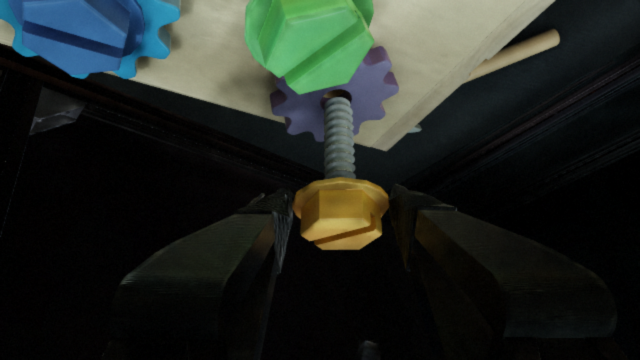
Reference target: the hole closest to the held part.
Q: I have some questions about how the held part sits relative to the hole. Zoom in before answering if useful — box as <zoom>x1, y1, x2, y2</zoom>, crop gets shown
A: <zoom>280, 70, 410, 200</zoom>
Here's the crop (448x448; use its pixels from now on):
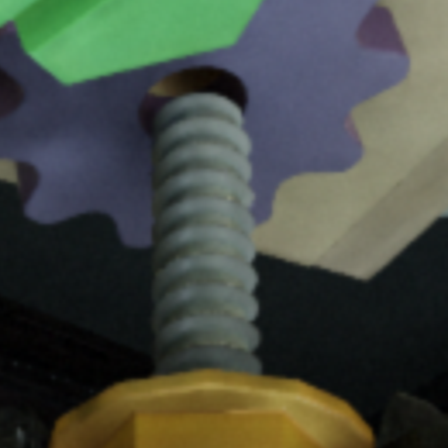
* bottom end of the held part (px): (197,121)
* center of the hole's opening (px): (193,108)
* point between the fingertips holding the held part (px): (205,424)
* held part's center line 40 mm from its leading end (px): (203,400)
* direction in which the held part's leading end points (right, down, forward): [0.01, -0.84, 0.55]
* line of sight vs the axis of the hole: 48°
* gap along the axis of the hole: 0.0018 m
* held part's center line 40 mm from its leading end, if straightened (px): (274,397)
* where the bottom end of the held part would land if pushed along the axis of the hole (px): (194,110)

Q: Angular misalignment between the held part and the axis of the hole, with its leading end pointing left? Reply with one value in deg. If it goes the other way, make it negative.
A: -10

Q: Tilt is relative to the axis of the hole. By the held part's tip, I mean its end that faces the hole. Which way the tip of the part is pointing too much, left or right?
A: It points too much to the right.

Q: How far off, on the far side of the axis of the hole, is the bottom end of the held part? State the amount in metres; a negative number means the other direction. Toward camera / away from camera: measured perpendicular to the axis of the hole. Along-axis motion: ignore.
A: 0.0005

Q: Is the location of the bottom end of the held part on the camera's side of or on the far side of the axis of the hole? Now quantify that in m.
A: far side, 0.0005 m

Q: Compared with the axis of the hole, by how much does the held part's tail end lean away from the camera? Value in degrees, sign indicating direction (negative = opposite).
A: -3

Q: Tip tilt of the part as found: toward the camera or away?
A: As found, the tip is tilted 3° away from the camera.
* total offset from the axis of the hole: 0.0005 m
